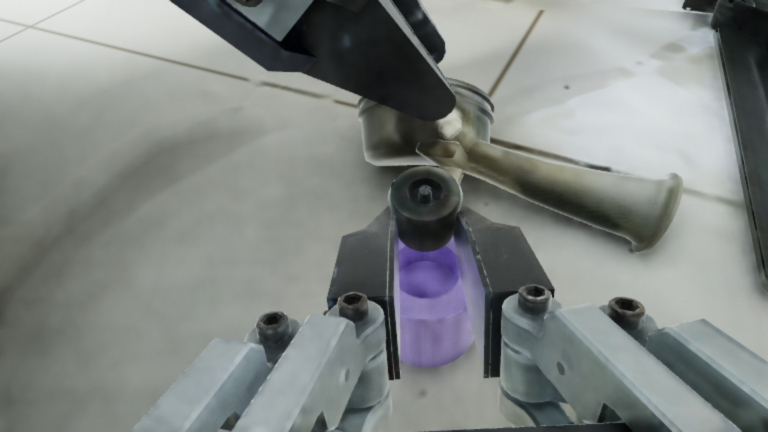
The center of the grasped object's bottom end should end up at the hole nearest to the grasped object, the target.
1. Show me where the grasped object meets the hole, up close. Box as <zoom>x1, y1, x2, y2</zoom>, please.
<zoom>360, 160, 530, 330</zoom>
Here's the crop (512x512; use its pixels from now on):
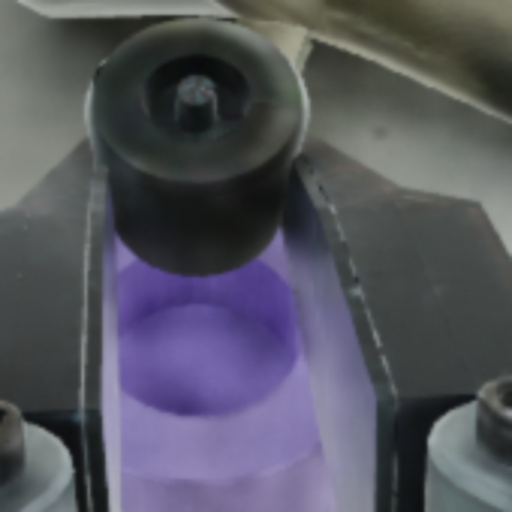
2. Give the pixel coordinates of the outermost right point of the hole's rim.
(303, 324)
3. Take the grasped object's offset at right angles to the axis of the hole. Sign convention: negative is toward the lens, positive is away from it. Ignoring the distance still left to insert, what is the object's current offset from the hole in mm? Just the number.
2.6
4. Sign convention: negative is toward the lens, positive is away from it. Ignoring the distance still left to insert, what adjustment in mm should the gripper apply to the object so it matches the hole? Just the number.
-2.6
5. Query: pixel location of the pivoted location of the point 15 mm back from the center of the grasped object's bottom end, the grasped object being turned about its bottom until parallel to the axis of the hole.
(193, 107)
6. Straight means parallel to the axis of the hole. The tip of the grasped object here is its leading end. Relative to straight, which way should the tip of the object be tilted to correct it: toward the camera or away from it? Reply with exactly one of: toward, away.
toward
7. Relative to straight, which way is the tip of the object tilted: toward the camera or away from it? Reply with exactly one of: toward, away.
away
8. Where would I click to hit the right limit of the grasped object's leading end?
(283, 208)
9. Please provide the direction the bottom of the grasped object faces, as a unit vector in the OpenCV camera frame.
[0.07, 0.57, 0.82]
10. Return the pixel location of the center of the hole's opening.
(197, 325)
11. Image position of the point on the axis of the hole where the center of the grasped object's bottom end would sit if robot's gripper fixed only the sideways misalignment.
(194, 228)
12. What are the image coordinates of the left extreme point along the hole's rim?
(92, 326)
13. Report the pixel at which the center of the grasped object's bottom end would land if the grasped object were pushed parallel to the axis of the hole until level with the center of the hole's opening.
(198, 306)
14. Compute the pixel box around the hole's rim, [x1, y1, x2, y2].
[92, 243, 302, 416]
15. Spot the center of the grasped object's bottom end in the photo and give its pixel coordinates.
(196, 209)
